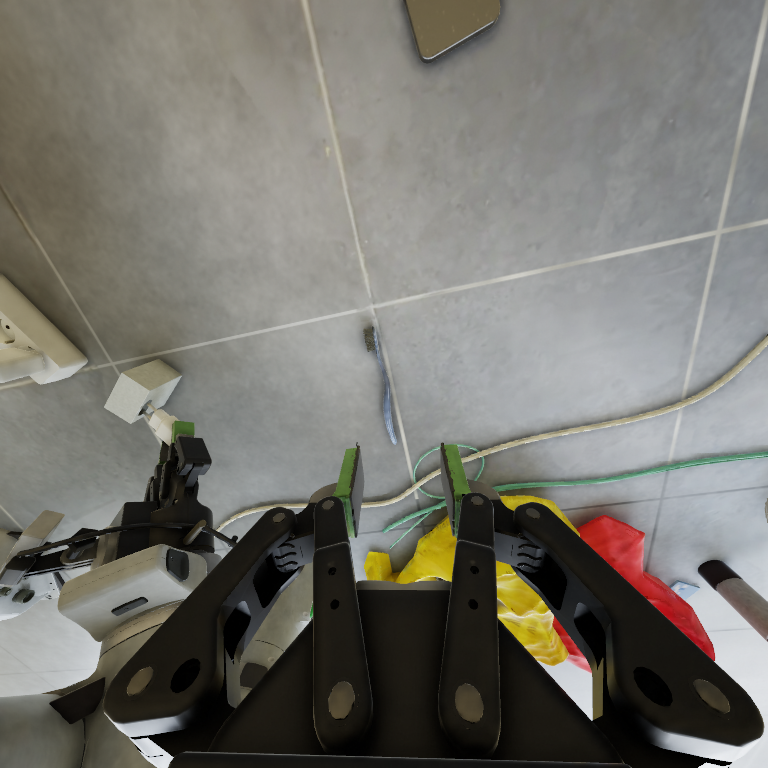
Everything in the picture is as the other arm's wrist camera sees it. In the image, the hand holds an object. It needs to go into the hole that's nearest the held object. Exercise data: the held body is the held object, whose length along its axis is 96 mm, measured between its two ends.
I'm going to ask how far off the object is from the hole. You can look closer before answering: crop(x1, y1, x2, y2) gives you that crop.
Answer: crop(100, 370, 200, 470)
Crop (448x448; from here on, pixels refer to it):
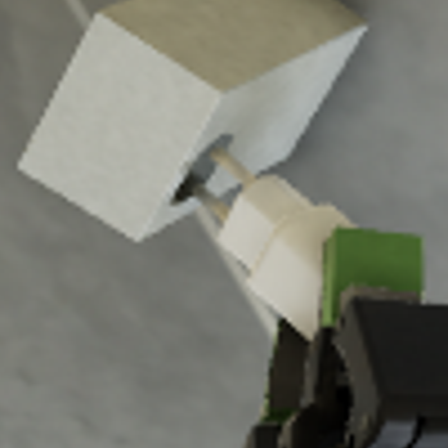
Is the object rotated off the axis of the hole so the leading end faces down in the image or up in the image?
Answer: up
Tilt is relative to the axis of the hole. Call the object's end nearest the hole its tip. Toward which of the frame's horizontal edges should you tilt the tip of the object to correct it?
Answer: Toward the bottom edge
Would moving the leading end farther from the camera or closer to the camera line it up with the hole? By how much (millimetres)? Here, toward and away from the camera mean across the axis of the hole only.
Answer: Hard to tell from this view: probably between 3 mm closer and 14 mm farther. I'd look again from closer, or from another side.
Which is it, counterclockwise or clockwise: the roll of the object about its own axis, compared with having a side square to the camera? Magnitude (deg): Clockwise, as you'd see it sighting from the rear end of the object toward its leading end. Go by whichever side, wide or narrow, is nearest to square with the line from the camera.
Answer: 36 degrees clockwise
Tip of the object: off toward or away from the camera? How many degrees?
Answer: Away, 8°
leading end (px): (205, 169)
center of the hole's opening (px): (202, 169)
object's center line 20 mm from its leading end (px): (254, 213)
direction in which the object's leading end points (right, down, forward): [-0.74, -0.68, -0.03]
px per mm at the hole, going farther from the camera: 1.1
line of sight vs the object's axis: 65 degrees
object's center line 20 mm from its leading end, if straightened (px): (266, 208)
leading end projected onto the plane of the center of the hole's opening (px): (203, 168)
